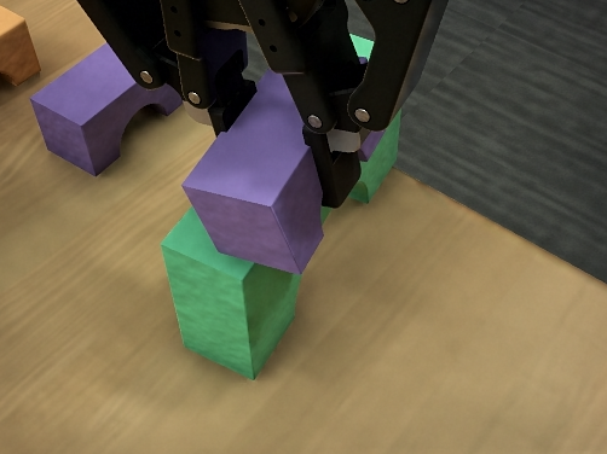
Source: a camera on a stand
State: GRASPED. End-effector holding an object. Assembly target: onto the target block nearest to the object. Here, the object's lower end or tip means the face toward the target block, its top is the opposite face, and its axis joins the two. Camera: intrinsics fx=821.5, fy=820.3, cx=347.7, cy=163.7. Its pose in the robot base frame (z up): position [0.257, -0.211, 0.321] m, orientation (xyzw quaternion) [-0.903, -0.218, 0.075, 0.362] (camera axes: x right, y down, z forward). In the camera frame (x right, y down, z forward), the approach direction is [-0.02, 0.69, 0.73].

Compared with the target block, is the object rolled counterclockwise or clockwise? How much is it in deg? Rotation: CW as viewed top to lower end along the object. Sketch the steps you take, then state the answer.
Across its lower end, its midline runs from [265, 179] to [347, 197]
Matched to the target block, that would run from [266, 179] to [347, 198]
So it's rolled about 1° counterclockwise
So: counterclockwise, 1°

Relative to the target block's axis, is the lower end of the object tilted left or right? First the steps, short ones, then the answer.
Lower end at [305, 188]
30 mm back along its center line: [283, 133]
If it were straight, that would be at [304, 132]
The difference has a component of 20.5 px left
At about 2.79 px/mm, that's 20.5 / 2.79 = 7.3 mm
Its top leans asin(7.3 / 30) = 14° that way, so its lower end points right
So: right

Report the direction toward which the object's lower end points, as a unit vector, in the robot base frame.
[0.23, 0.09, -0.97]

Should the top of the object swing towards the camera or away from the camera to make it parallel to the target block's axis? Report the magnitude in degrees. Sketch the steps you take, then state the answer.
If it were straight, the object would be seen about 42° from end-on
It's seen about 45° from end-on
Its top leans 45 - 42 = 3° away from the camera, so its lower end points towards the camera
So: towards, 3°

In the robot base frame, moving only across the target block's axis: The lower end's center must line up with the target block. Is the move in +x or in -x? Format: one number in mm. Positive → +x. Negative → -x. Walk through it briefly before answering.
Move right ≈ -2.6 mm, along [0.87, 0.50, 0.00]
Move away from the camera ≈ 38.6 mm, along [-0.50, 0.87, 0.00]
x: -2.6 × 0.87 + 38.6 × -0.5 = -21.6 mm
So: -21.6

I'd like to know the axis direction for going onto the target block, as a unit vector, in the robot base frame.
[0.00, 0.00, -1.00]

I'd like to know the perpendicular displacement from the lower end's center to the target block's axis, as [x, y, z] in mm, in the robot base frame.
[-21.5, 32.1, 0.0]

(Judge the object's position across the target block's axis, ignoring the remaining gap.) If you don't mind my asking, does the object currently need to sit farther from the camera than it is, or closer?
farther
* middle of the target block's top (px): [297, 136]
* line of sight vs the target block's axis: 45°
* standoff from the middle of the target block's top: 10.2 mm
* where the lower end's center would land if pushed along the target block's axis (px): [305, 205]
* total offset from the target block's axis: 38.6 mm
